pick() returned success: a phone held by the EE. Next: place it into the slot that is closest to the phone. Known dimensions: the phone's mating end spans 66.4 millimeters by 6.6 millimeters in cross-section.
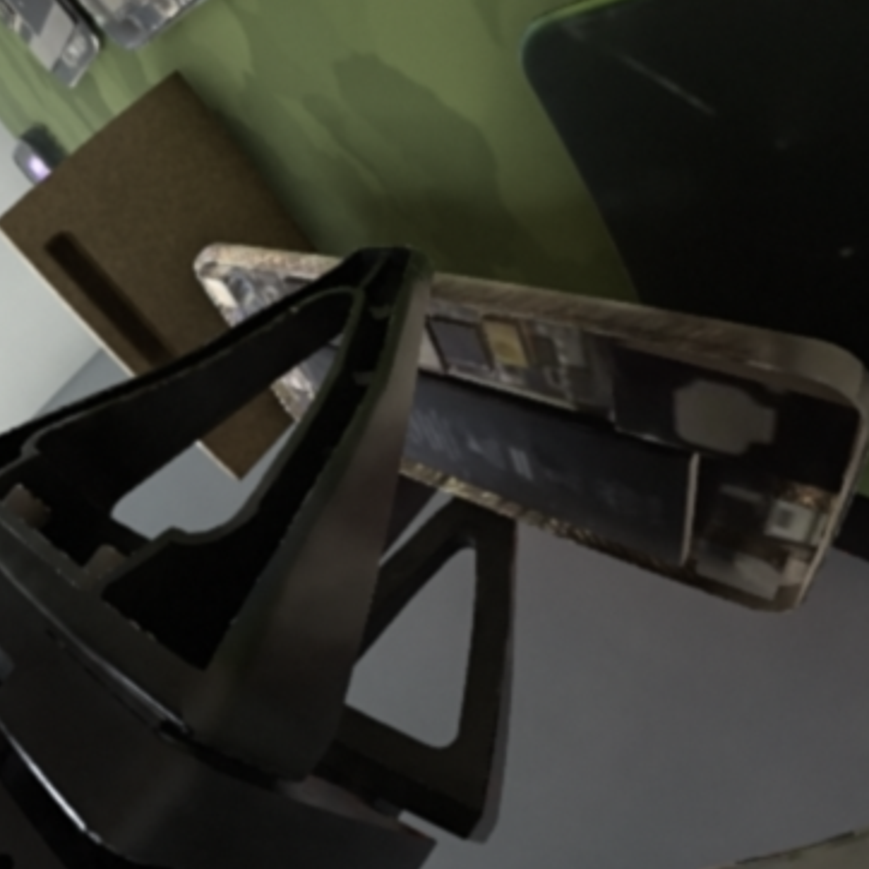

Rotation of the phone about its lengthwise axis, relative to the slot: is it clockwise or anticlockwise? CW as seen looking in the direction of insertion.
Clockwise
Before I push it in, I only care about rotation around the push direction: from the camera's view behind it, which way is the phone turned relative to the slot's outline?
Clockwise
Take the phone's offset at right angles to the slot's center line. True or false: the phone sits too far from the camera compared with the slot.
True
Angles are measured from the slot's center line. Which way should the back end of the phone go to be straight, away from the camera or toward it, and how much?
Toward the camera, 12.9 degrees.
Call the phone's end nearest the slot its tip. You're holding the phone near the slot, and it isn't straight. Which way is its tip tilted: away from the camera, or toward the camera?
toward
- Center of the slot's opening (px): (137, 329)
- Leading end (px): (253, 342)
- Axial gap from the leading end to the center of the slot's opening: 16 mm
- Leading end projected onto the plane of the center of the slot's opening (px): (230, 336)
